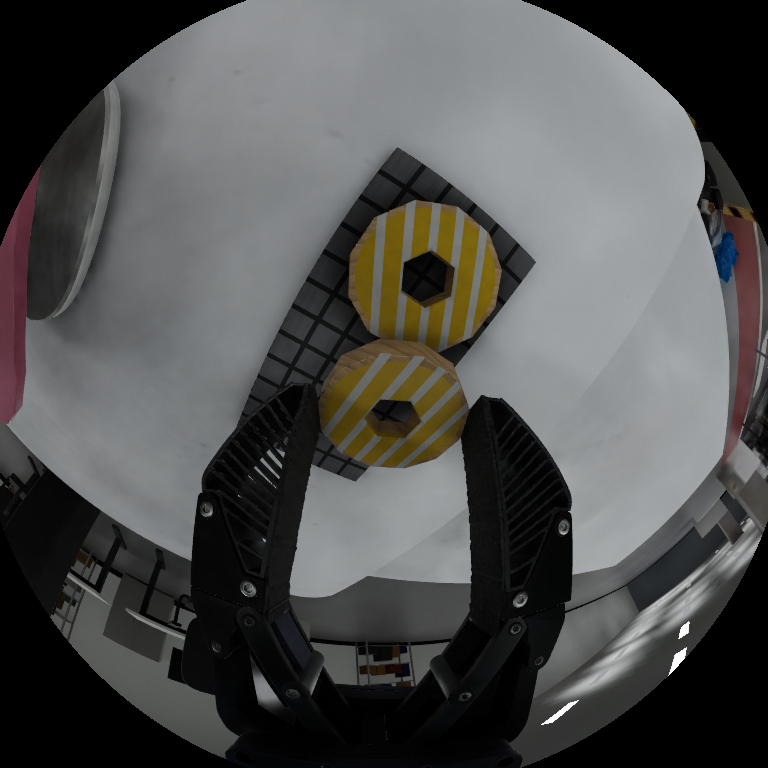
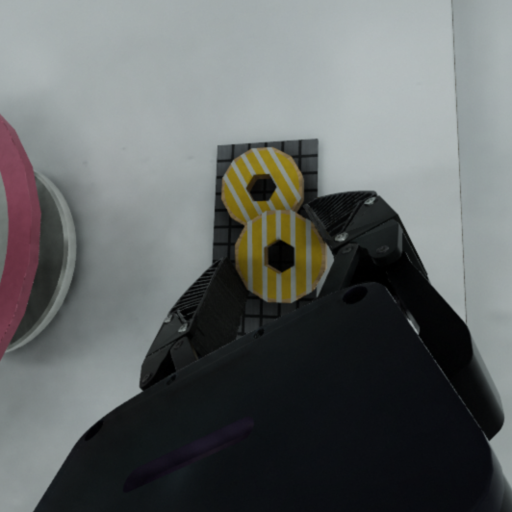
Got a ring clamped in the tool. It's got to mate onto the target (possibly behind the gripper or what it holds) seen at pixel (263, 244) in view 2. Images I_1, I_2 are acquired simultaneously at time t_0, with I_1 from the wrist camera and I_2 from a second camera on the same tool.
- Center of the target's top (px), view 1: (370, 349)
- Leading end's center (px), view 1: (393, 402)
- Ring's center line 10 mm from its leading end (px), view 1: (393, 419)
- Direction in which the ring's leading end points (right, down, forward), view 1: [0.03, -0.57, 0.82]
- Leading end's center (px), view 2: (282, 255)
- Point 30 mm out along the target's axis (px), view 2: (251, 237)
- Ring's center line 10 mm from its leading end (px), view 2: (279, 256)
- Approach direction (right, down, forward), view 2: [0.20, 0.11, 0.97]
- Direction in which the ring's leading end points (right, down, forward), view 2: [0.24, -0.02, 0.97]
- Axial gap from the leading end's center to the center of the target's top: 15 mm
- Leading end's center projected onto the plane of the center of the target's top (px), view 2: (286, 257)
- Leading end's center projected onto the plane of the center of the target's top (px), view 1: (389, 384)

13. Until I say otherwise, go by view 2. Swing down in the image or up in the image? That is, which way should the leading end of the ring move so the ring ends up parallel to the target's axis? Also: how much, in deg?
8° down

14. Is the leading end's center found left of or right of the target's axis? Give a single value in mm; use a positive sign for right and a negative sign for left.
16

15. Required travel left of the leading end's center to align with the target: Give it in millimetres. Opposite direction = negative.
16

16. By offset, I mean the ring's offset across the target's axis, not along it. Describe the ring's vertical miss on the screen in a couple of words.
Too far down

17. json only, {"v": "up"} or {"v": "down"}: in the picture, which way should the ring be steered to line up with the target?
{"v": "up"}

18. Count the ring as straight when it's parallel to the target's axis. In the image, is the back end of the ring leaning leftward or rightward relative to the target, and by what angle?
Leftward, 2°
